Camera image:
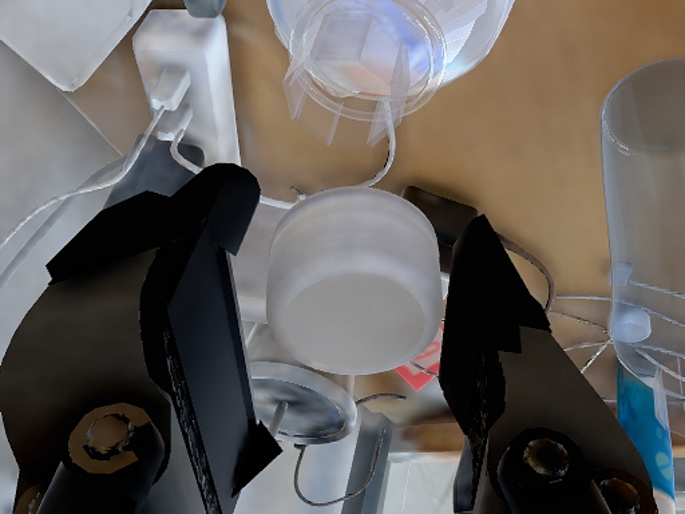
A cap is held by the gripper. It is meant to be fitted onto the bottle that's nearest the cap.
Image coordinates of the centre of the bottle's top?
(341, 103)
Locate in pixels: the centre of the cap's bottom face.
(353, 251)
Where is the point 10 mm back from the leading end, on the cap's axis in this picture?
(354, 291)
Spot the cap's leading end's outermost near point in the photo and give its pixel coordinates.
(371, 186)
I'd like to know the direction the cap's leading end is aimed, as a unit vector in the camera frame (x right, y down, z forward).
[0.00, -0.68, 0.73]
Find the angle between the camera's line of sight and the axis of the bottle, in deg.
41
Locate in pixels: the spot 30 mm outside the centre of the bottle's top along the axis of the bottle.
(307, 213)
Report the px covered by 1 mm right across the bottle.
5.1
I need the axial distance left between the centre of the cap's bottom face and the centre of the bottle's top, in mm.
30.6
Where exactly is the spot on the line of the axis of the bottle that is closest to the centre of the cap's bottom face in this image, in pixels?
(306, 215)
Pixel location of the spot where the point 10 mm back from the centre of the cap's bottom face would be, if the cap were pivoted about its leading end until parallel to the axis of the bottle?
(342, 295)
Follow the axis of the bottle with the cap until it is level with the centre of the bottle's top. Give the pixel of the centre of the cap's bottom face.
(381, 138)
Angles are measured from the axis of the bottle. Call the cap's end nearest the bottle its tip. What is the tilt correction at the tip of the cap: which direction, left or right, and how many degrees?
Right, 9°
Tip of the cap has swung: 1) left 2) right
1
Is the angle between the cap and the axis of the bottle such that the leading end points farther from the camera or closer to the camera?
farther
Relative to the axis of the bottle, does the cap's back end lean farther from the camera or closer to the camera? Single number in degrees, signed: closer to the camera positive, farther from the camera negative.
10
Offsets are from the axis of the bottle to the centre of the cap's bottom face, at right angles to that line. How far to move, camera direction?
5.9 mm toward the camera.
